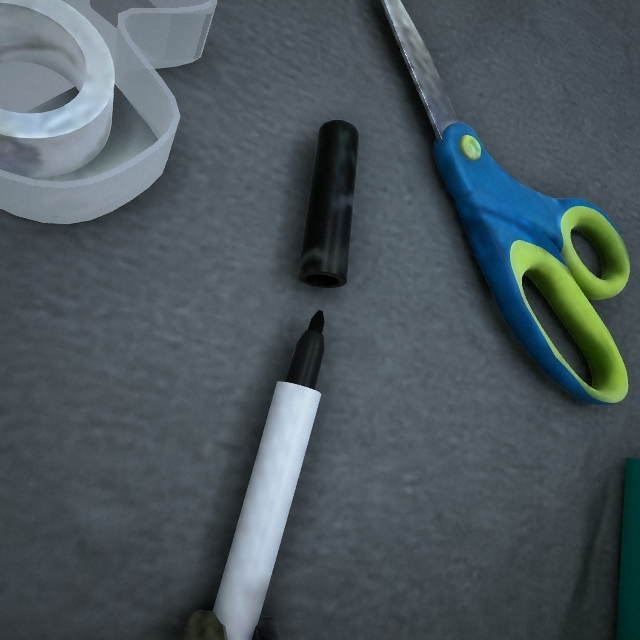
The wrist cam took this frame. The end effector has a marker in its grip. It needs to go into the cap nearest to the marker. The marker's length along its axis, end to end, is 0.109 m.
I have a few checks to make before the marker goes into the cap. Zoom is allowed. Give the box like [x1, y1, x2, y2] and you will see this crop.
[210, 230, 410, 430]
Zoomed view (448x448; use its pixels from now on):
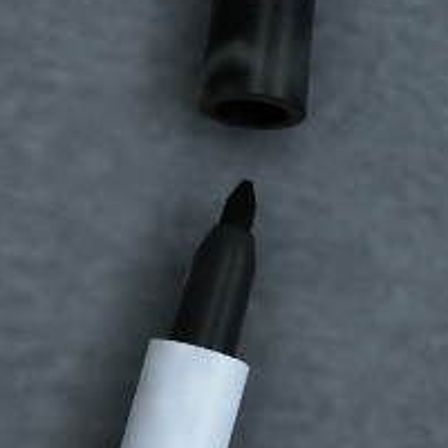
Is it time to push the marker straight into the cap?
No. Tilt the marker's rear end 9° right and 3° away from the camera, pivoting on its leading end. Move the marker 1.8 mm away from the camera. Then guide it straight in.
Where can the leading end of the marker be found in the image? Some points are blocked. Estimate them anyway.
(247, 181)
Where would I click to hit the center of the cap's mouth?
(251, 113)
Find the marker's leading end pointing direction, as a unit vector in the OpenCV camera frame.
[0.25, -0.92, 0.28]
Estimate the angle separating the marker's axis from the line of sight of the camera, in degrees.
72
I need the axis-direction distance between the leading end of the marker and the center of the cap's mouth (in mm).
9.7
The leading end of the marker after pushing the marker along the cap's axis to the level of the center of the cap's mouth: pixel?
(255, 109)
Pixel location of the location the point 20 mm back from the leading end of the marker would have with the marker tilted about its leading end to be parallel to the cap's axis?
(231, 337)
